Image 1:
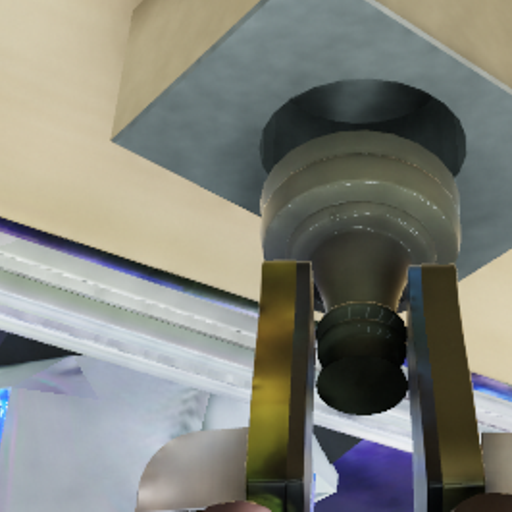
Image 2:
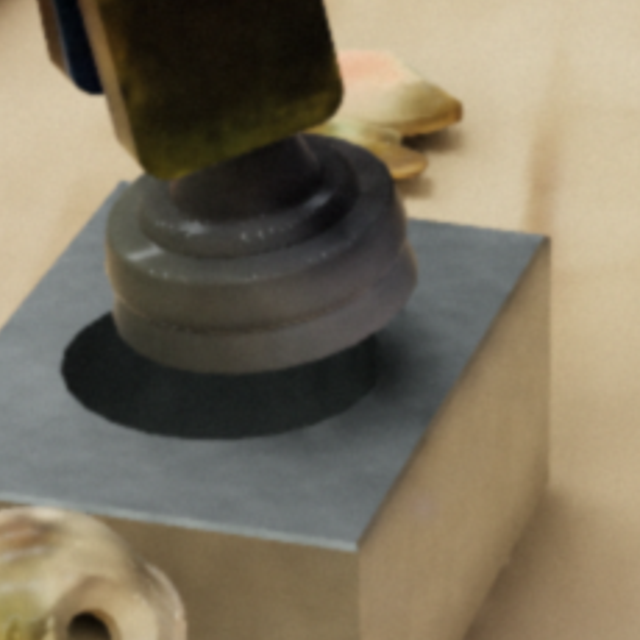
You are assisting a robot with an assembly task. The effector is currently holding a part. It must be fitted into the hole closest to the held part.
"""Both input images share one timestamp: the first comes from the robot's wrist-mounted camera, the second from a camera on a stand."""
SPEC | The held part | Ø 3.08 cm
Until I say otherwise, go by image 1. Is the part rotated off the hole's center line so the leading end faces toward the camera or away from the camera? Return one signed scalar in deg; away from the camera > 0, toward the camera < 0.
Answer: 9
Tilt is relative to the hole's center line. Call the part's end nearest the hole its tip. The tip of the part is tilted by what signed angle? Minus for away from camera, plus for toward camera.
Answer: -9°
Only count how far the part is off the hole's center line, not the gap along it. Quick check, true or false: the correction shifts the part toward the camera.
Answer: True
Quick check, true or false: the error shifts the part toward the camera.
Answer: False
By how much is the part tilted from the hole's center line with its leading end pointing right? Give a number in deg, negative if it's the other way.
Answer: 0
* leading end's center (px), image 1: [359, 207]
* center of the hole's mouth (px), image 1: [362, 151]
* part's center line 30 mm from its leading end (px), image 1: [361, 359]
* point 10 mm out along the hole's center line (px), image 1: [363, 201]
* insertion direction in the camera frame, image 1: [0.01, -0.73, 0.69]
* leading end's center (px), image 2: [266, 289]
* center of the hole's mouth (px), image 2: [222, 361]
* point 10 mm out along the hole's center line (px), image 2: [220, 273]
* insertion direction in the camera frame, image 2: [-0.02, 0.88, 0.47]
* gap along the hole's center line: 7.4 mm
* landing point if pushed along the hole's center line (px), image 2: [267, 354]
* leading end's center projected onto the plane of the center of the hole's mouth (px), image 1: [359, 170]
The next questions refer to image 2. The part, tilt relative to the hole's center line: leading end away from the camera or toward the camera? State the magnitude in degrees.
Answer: away, 4°
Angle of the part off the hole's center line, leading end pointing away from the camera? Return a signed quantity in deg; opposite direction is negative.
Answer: 4
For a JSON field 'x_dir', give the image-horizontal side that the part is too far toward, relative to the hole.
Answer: right
